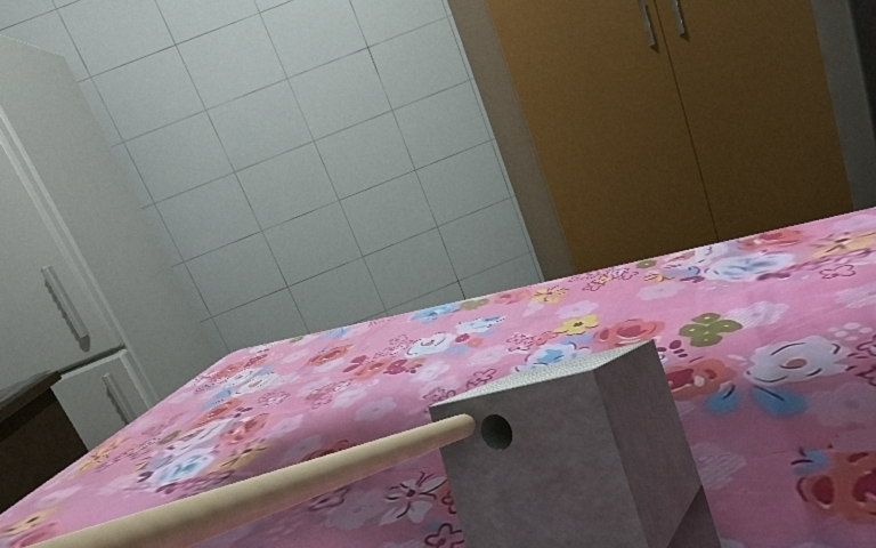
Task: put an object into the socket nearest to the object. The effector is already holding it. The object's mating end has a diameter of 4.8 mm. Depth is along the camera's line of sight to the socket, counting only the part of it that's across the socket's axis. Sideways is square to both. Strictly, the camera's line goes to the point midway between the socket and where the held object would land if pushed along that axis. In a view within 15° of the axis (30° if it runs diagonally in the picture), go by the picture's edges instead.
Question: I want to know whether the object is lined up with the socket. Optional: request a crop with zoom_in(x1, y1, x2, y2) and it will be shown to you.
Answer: zoom_in(390, 300, 570, 480)
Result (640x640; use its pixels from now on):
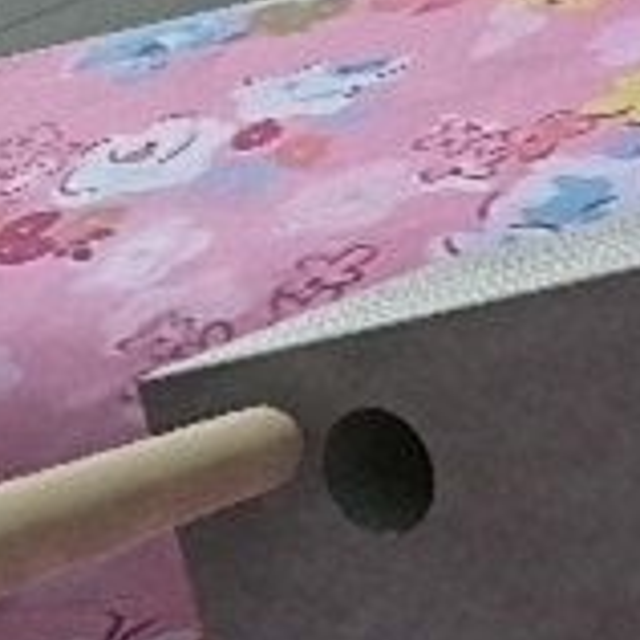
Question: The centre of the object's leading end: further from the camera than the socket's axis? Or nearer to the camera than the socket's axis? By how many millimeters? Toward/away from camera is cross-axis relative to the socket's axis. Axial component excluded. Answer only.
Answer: Further, 4.3 mm
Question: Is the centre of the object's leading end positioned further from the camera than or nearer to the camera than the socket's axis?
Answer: Further
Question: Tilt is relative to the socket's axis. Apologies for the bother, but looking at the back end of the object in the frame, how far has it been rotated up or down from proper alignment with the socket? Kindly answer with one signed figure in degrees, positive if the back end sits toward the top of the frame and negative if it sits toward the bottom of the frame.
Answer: +4°
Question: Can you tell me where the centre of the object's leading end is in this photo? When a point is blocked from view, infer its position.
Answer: (277, 441)
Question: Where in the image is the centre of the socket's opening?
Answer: (377, 471)
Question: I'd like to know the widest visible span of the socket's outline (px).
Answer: 135 px
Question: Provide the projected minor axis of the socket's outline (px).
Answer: 107 px
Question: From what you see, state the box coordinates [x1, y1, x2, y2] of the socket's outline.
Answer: [322, 406, 435, 536]
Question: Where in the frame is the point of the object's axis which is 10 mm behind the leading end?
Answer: (177, 477)
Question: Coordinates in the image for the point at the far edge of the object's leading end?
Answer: (249, 456)
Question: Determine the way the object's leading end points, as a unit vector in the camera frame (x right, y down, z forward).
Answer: [0.59, 0.03, 0.81]
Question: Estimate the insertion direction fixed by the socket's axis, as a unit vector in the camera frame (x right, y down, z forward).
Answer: [0.57, -0.03, 0.82]
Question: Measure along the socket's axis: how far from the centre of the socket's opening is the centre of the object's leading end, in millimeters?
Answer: 1.6 mm
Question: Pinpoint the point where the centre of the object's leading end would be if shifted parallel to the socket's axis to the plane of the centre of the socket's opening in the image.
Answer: (291, 435)
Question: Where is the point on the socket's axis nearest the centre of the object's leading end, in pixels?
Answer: (363, 479)
